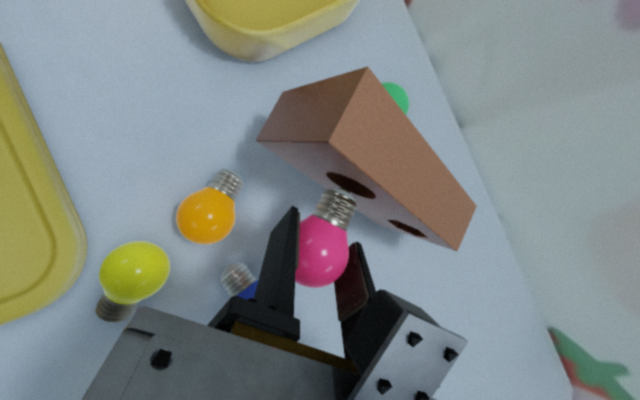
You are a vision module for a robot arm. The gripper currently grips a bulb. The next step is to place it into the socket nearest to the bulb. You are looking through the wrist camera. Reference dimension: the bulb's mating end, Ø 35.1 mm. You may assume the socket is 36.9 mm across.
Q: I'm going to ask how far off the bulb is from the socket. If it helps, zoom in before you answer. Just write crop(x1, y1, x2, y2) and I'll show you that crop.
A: crop(280, 130, 480, 330)
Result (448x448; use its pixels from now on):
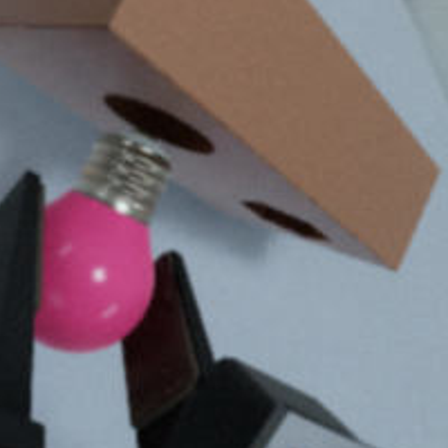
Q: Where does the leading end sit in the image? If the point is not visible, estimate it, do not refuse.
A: (146, 132)
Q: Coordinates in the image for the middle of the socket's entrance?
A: (158, 125)
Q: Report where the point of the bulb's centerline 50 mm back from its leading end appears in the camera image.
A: (71, 287)
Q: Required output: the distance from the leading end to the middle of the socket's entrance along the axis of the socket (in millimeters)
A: 4.2 mm
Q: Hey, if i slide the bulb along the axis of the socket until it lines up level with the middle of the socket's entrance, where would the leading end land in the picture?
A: (152, 119)
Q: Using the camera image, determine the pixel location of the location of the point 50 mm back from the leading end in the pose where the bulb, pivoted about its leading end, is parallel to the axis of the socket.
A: (68, 286)
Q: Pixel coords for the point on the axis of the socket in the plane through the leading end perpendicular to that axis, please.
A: (151, 137)
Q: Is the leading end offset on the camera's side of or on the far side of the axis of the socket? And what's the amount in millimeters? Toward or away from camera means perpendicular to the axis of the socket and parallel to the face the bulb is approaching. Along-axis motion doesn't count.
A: Unclear from this view: probably between 6.0 mm to the camera's side and 7.0 mm to the far side. A closer look or another angle would help.
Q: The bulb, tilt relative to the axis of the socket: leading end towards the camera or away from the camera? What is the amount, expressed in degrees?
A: Towards, 1.0°
